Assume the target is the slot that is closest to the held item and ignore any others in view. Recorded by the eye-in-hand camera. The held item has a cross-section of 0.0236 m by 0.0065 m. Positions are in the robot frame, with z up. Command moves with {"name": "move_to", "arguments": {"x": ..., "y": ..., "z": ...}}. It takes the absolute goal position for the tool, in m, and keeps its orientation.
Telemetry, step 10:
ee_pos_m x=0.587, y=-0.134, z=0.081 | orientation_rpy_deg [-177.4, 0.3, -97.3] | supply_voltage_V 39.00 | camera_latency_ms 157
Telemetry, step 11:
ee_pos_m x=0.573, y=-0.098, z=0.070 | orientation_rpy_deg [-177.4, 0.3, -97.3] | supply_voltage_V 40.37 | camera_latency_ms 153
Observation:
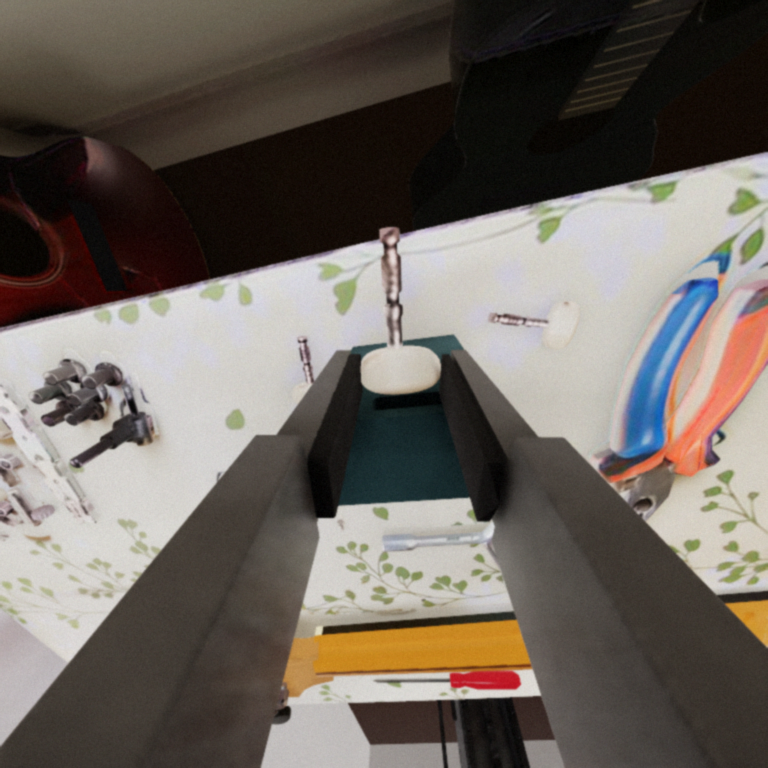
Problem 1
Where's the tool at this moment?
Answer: x=0.573, y=-0.098, z=0.070

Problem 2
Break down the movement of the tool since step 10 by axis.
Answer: x=-0.014, y=0.036, z=-0.011

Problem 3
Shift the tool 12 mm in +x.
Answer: {"name": "move_to", "arguments": {"x": 0.585, "y": -0.098, "z": 0.070}}

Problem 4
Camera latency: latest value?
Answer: 153 ms
